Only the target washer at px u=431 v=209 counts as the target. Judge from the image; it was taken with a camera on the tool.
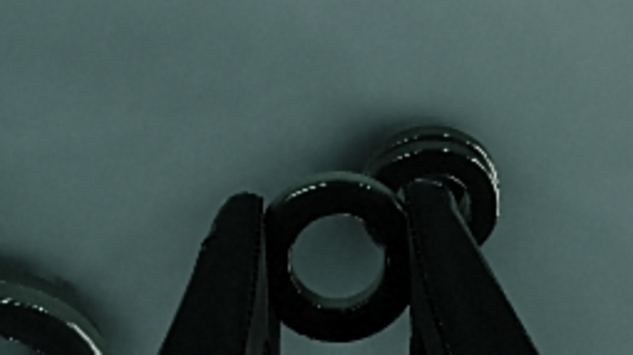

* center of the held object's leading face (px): x=336, y=252
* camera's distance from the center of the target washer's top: 12.4 cm
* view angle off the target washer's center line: 41°
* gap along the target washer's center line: 16.3 mm
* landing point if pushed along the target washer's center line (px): x=331, y=161

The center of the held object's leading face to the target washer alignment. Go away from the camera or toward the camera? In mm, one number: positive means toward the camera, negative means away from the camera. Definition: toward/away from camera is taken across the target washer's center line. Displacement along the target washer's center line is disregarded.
-10.0

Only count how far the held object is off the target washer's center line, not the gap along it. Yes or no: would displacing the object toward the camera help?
No

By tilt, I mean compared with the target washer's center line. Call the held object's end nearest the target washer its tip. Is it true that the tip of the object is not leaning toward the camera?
Yes

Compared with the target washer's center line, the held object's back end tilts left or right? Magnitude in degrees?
right, 1°
